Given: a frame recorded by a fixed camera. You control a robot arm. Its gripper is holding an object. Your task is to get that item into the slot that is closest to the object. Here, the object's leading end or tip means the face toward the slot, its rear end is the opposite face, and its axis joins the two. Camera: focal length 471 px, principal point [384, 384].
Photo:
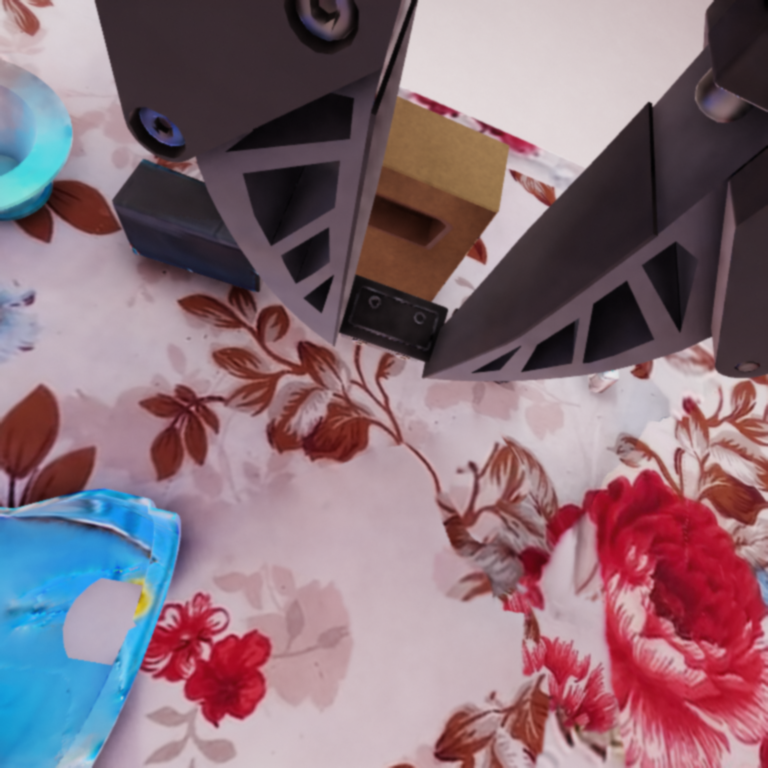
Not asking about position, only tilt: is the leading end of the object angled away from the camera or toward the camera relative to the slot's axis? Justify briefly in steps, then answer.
If it were straight, the object would be seen about 56° from end-on
It's seen about 71° from end-on
Its rear end leans 71 - 56 = 15° away from the camera, so its leading end points toward the camera
=> toward
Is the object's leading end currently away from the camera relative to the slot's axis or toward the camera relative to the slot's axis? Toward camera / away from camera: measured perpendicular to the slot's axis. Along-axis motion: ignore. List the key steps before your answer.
Leading end at [398, 295], slot at [394, 218]
Gap along the axis ≈ 20.3 mm
Pushed straight in, it lands at [413, 237]
Its miss has a component of 12.4 px away from the camera
Scale that way ≈ 2.56 px/mm
Offset = 12.4 / 2.56 = 4.8 mm
=> away
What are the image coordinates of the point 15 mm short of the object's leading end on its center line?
[382, 349]
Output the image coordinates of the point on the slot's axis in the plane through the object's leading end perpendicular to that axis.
[377, 278]
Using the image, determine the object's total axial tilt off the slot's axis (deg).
15°
